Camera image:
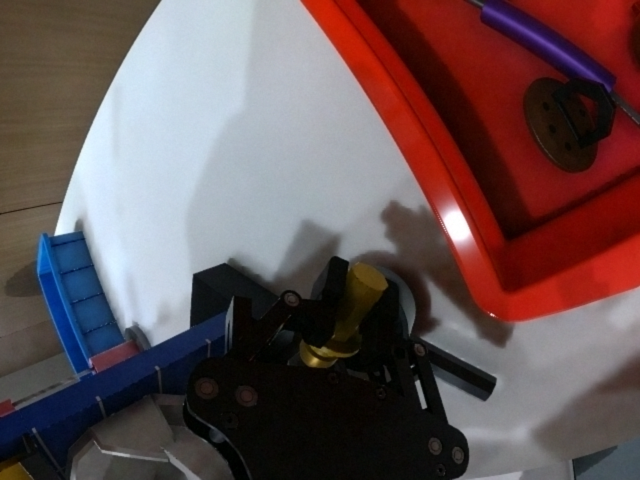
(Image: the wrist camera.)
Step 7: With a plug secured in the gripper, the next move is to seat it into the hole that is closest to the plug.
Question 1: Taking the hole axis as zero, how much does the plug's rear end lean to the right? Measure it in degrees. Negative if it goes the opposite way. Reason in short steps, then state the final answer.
Leading end at (314, 356)
50 mm back along its center line: (368, 279)
If it were straight, that would be at (345, 264)
The difference has a component of 25.9 px to the right
At about 2.59 px/mm, that's 25.9 / 2.59 = 10.0 mm
Its rear end leans asin(10.0 / 50) = 12° that way, so its leading end points to the left
Answer: 12

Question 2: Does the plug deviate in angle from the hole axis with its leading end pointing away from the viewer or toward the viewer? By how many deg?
away, 5°
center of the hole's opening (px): (319, 369)
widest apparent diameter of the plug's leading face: 34 px
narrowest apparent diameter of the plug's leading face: 24 px
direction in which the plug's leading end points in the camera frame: [-0.42, 0.78, 0.46]
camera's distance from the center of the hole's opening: 16.2 cm
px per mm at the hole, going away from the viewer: 1.4
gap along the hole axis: 7.7 mm
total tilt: 12°
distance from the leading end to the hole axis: 4.6 mm
